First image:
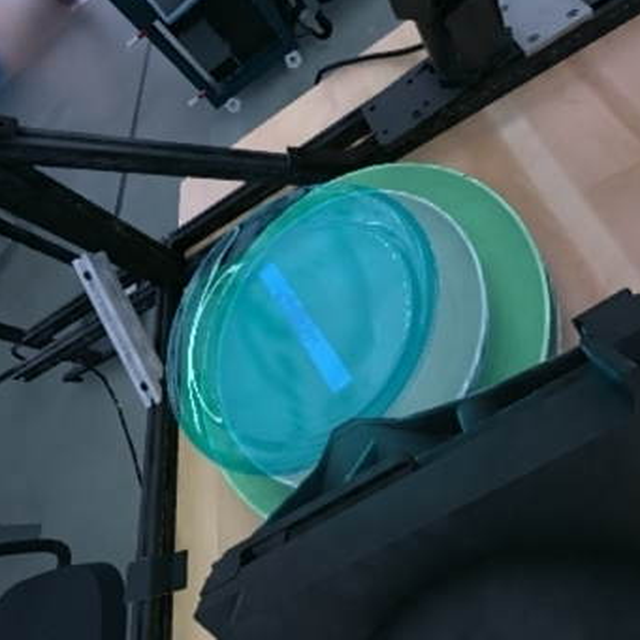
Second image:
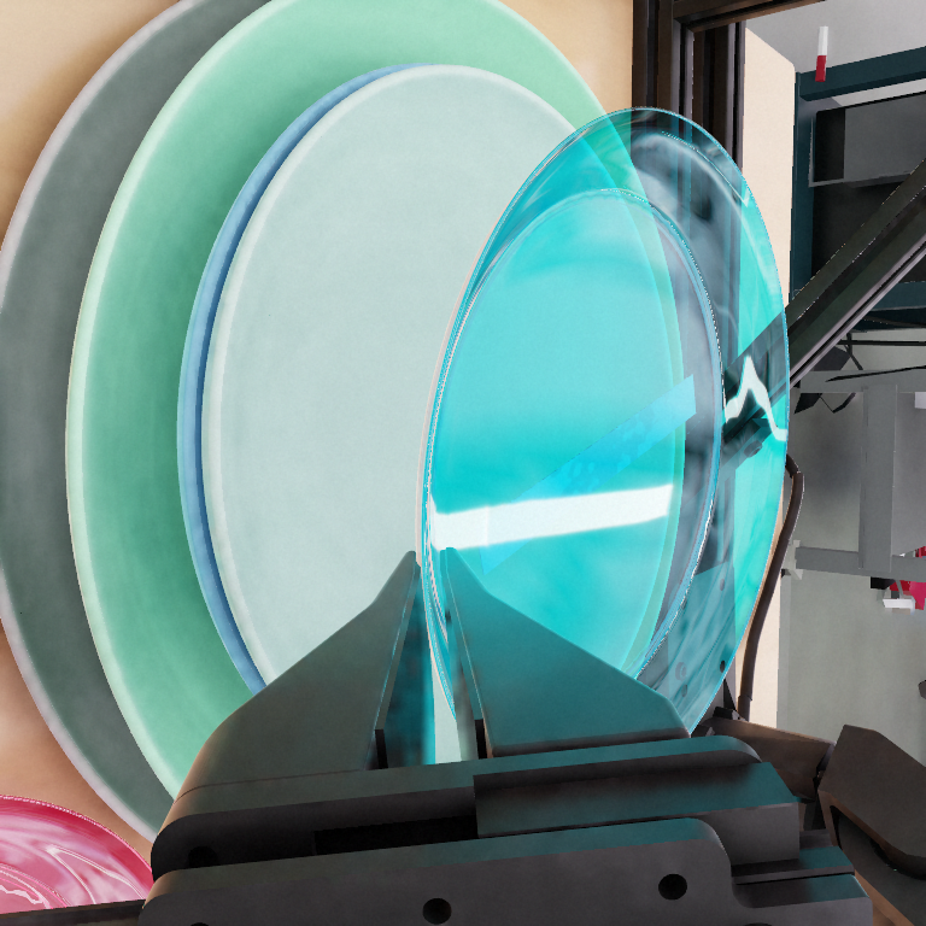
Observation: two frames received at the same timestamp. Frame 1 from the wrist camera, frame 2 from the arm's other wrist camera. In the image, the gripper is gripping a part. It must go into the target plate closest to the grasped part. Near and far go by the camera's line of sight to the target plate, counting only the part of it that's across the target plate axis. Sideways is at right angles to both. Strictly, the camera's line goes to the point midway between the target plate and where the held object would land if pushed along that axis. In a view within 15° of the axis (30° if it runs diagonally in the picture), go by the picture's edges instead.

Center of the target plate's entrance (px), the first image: [329, 321]
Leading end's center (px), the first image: [300, 318]
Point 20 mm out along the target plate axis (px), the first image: [311, 310]
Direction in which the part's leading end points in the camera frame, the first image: [0.41, 0.41, 0.81]
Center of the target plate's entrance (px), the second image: [504, 436]
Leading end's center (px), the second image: [600, 462]
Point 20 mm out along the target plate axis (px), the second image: [563, 437]
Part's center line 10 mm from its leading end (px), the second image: [637, 467]
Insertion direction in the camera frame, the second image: [-0.78, -0.04, 0.63]
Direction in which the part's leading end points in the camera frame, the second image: [-0.77, -0.12, 0.63]
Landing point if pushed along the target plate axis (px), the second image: [463, 456]
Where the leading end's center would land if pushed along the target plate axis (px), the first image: [341, 343]
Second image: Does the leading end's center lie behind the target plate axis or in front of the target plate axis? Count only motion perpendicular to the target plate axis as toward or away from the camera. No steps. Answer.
In front
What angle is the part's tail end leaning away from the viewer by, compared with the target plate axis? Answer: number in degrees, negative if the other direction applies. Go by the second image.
-0.5
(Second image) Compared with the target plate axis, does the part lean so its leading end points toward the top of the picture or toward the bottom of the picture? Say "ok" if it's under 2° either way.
Up
